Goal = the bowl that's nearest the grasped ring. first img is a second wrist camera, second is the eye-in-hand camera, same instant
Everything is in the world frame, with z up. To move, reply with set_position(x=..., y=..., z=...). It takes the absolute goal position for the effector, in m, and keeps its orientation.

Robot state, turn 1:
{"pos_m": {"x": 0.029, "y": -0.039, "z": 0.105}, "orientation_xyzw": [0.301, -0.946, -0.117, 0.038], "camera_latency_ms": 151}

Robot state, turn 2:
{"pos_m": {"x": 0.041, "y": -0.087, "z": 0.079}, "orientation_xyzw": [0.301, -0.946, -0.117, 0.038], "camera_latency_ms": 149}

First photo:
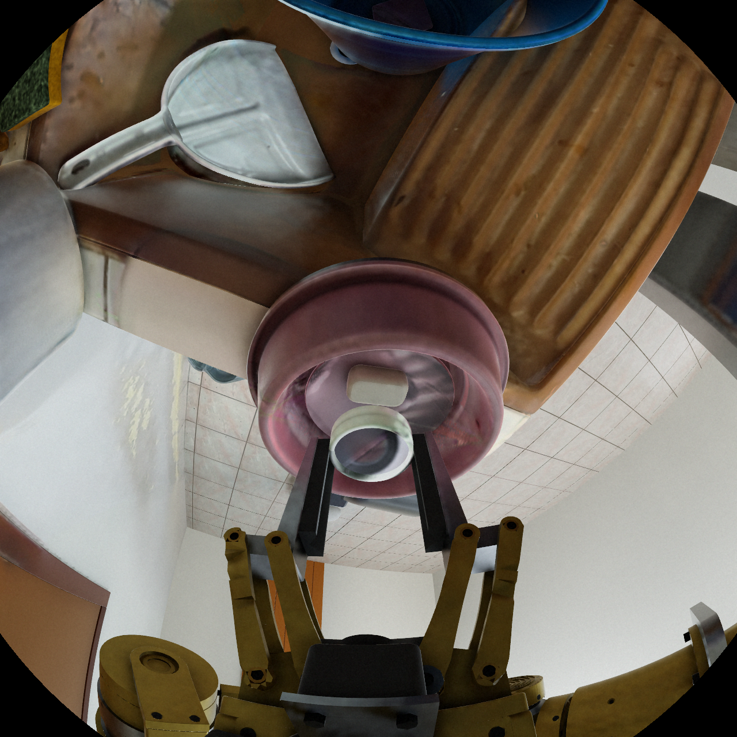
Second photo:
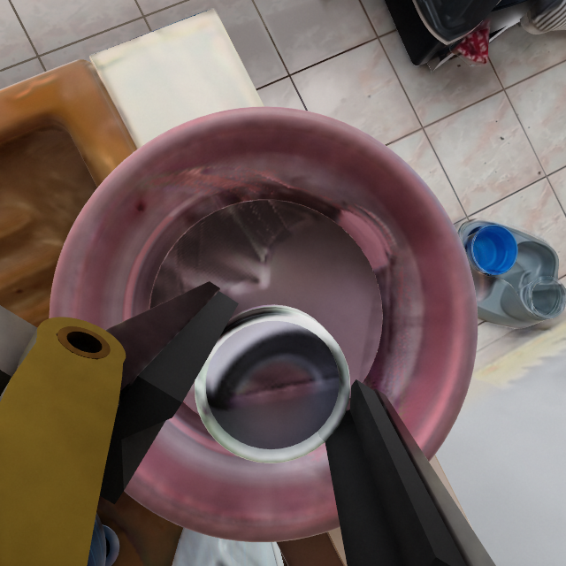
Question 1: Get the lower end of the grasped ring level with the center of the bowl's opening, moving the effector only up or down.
set_position(x=0.041, y=-0.087, z=0.069)

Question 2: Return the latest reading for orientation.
[0.301, -0.946, -0.117, 0.038]

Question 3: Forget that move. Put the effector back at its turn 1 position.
set_position(x=0.029, y=-0.039, z=0.105)

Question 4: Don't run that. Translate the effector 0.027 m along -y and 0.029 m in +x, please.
set_position(x=0.070, y=-0.114, z=0.079)
